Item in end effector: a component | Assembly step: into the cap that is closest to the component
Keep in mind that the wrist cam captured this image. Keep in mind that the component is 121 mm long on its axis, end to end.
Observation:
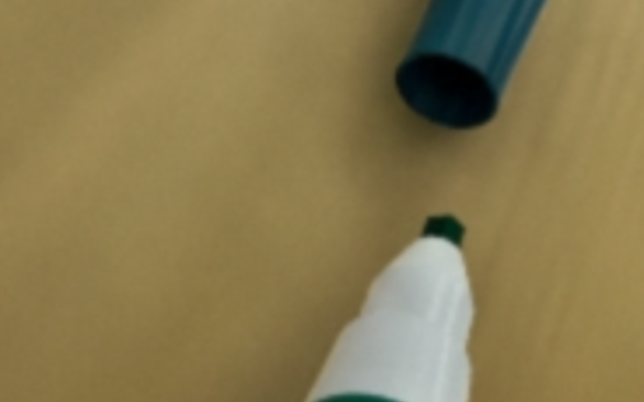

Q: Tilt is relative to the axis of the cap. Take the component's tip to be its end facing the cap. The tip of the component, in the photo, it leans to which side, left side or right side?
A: left

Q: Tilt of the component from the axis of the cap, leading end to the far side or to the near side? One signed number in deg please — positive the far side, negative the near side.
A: 11.9

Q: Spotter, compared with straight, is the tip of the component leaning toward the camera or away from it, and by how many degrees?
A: Away from the camera, 11.9°

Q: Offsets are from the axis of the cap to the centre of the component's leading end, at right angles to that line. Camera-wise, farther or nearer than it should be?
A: Nearer

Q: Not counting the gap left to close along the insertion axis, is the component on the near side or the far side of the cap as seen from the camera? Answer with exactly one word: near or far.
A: near

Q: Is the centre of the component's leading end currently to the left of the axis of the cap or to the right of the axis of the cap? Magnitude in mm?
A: right, 6.0 mm

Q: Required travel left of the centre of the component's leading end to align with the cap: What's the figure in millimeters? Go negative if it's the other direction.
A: 6.0

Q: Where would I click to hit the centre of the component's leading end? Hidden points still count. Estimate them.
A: [443, 218]

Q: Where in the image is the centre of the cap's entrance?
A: [446, 91]

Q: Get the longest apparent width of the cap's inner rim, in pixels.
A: 98 px

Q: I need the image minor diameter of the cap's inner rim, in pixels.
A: 63 px

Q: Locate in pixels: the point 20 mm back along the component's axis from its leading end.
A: [406, 334]

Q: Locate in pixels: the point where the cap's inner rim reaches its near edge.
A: [458, 61]

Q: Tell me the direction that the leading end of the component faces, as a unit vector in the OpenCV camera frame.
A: [0.17, -0.60, 0.78]

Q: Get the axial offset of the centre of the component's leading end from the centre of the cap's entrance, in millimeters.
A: 21.7 mm

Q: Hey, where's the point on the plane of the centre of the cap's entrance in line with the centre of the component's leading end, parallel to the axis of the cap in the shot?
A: [495, 93]

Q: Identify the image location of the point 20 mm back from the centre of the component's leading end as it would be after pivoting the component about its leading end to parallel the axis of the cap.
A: [388, 351]

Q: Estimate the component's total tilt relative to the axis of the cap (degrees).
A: 12.3°
